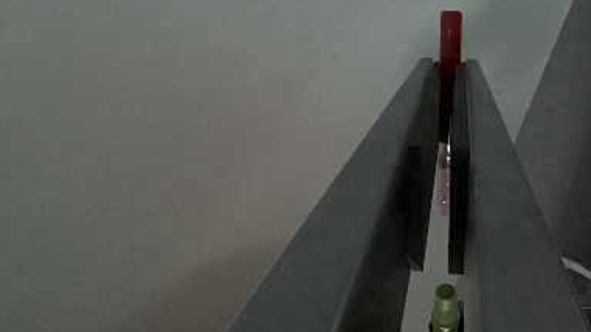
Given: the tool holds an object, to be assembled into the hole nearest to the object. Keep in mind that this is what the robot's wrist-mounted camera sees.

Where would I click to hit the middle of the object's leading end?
[446, 211]

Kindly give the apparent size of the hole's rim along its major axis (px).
19 px

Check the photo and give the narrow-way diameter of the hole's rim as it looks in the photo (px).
15 px

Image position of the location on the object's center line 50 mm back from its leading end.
[449, 80]

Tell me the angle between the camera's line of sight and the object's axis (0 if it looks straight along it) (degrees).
50 degrees

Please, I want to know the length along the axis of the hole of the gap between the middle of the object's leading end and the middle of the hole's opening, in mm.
32.4 mm

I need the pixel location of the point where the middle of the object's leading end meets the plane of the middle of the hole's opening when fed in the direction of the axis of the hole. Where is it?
[445, 288]

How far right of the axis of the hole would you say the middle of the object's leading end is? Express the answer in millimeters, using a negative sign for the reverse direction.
0.1

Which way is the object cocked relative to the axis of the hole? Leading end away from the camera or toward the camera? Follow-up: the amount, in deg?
away, 9 degrees

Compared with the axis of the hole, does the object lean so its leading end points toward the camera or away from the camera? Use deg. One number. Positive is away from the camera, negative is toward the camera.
9

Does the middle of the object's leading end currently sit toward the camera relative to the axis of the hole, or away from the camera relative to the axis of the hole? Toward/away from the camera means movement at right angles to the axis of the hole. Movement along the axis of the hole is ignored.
away
